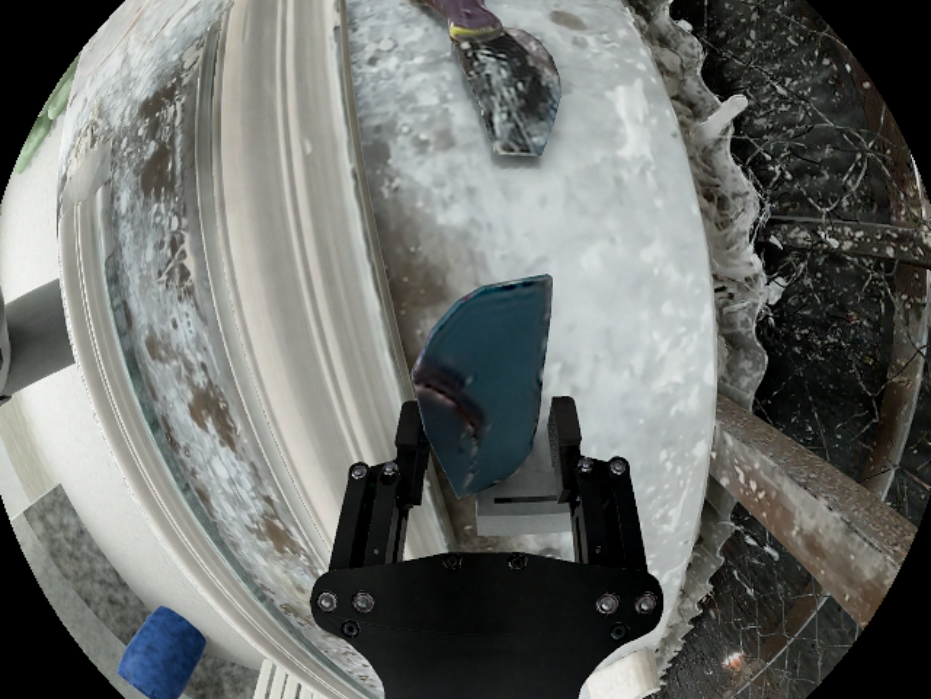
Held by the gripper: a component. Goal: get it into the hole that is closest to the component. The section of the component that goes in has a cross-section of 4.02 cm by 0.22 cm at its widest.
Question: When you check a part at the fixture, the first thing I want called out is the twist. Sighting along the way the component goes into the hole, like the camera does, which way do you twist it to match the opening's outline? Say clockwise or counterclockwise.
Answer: clockwise
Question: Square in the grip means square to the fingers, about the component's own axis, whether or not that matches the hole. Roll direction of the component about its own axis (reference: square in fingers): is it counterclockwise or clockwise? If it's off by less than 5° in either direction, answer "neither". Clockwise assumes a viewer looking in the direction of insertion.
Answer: counterclockwise
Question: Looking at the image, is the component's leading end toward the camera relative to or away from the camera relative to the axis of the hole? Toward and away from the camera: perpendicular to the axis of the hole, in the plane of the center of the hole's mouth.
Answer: away
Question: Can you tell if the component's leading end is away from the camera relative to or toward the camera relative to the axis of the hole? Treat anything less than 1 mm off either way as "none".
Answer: away
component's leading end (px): (491, 485)
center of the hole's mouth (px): (536, 499)
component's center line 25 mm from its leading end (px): (492, 460)
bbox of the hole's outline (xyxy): [493, 494, 577, 503]
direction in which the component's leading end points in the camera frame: [0.06, 0.75, 0.66]
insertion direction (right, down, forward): [0.06, 0.74, 0.67]
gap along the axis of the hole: 1.4 mm
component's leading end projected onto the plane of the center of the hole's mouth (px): (491, 486)
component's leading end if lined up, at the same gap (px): (536, 498)
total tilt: 1°
